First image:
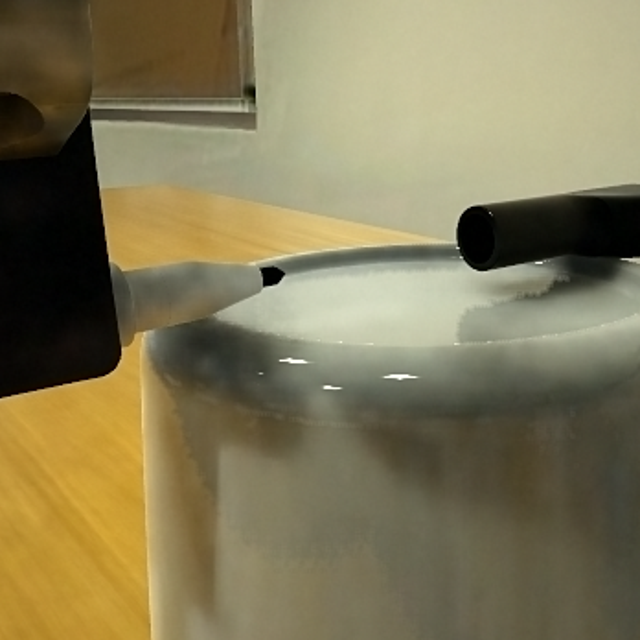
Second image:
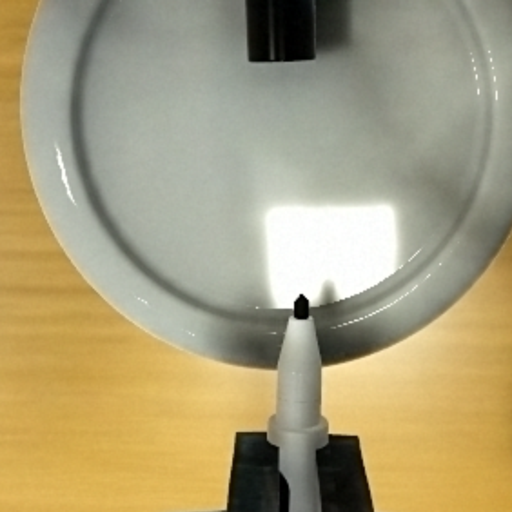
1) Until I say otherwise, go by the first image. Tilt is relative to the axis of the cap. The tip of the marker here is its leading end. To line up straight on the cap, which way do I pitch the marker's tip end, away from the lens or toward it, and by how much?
Away from the lens, 3.9°

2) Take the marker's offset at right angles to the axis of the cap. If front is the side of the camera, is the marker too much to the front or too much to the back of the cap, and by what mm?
Too much to the front, 1.7 mm.
